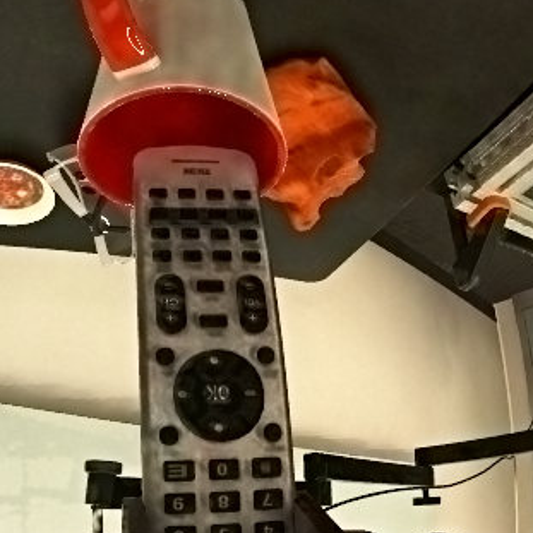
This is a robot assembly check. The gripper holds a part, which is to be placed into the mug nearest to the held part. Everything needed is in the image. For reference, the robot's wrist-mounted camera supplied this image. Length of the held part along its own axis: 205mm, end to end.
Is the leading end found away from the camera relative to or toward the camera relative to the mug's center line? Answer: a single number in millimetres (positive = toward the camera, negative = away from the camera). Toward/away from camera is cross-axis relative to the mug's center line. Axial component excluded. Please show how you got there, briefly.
Leading end at [190, 154], mug at [182, 162]
Gap along the axis ≈ 5.6 mm
Pushed straight in, it lands at [190, 144]
Its miss has a component of 18.4 px toward the camera
Scale that way ≈ 1.5 px/mm
Offset = 18.4 / 1.5 = 12.3 mm
Answer: 12.3
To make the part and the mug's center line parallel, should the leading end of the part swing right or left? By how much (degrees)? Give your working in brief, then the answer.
Leading end at [190, 154]
50 mm back along its center line: [202, 261]
If it were straight, that would be at [191, 261]
The difference has a component of 10.9 px right
At about 2.8 px/mm, that's 10.9 / 2.8 = 3.9 mm
Its rear end leans asin(3.9 / 50) = 4° that way, so its leading end points left
Answer: Right, 4°
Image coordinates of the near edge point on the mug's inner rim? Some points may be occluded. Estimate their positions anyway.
[180, 92]
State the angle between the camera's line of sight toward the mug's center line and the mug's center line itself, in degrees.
51°
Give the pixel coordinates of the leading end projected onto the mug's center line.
[182, 172]
